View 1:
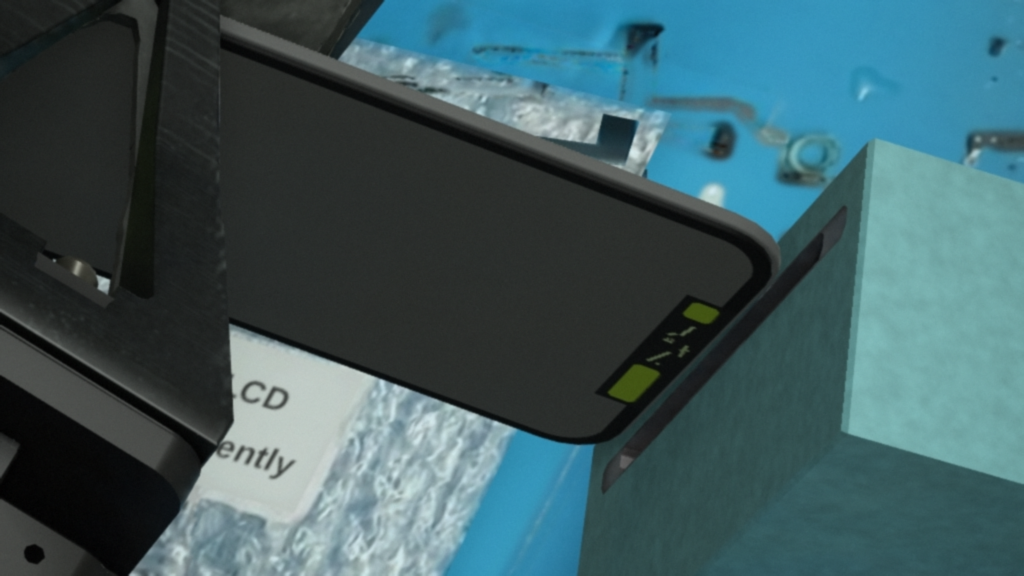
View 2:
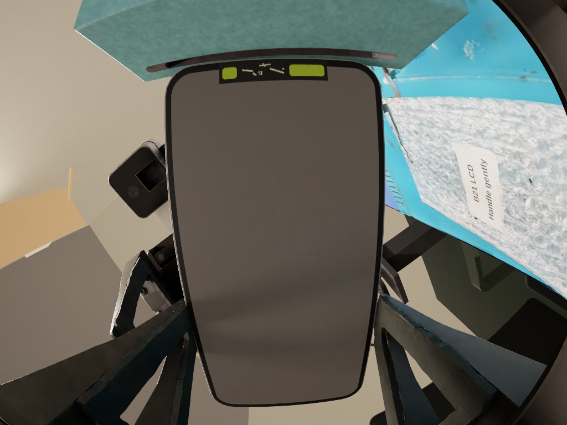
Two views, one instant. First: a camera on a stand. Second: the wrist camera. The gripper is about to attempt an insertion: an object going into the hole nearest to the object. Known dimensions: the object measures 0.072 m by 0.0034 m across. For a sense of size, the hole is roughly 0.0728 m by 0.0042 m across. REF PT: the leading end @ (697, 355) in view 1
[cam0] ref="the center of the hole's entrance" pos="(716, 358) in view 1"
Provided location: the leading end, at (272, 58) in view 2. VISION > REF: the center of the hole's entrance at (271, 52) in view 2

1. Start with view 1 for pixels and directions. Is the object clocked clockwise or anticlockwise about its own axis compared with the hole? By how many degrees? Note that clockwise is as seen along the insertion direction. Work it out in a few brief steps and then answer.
Across its leading end, its midline runs from (695, 366) to (700, 344)
Matched to the hole, that would run from (695, 365) to (700, 345)
So it's rolled about 1° clockwise
Answer: clockwise, 1°

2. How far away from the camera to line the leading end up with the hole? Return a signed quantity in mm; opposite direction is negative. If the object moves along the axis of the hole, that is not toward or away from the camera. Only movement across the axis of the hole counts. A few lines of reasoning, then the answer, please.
View 1: leading end at (697, 355), hole at (716, 358)
View 2: leading end at (272, 58), hole at (271, 52)
Let g be the gap along the axis, d the offset away from view 1's camera, and s the offset downward in view 1
s ≈ 0.2 mm
In view 1 it looks 2.5 mm out along the axis: 0.96 g + 0.29 d = 2.5
In view 2 it looks 0.3 mm across the axis (right is positive): 0.86 d + 0.52 s = 0.3
Solving: g = 2.5 mm, d = 0.2 mm
Answer: -0.2

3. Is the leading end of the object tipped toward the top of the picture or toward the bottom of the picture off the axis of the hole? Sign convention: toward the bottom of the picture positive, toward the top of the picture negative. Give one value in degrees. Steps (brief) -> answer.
Leading end at (697, 355)
50 mm back along its center line: (363, 230)
If it were straight, that would be at (356, 256)
The difference has a component of 27.0 px toward the top of the picture
At about 7.4 px/mm, that's 27.0 / 7.4 = 3.6 mm
Its back end leans asin(3.6 / 50) = 4° that way, so its leading end points toward the bottom of the picture
Answer: 4

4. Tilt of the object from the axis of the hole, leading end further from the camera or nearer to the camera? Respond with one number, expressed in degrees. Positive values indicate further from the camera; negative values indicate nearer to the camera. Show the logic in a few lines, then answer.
Leading end at (697, 355)
50 mm back along its center line: (363, 230)
If it were straight, that would be at (356, 256)
The difference has a component of 2.1 px further from the camera
At about 1.48 px/mm, that's 2.1 / 1.48 = 1.4 mm
Its back end leans asin(1.4 / 50) = 2° that way, so its leading end points nearer to the camera
Answer: -2
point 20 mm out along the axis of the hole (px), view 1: (581, 319)
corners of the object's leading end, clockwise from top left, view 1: (791, 251), (787, 273), (612, 450), (617, 430)
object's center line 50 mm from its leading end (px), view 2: (278, 211)
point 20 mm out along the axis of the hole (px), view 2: (274, 107)
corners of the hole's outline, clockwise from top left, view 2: (163, 63), (379, 53), (375, 58), (167, 68)
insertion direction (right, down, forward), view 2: [-0.05, -0.99, -0.11]
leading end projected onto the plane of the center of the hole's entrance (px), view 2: (272, 52)
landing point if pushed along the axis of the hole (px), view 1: (715, 360)
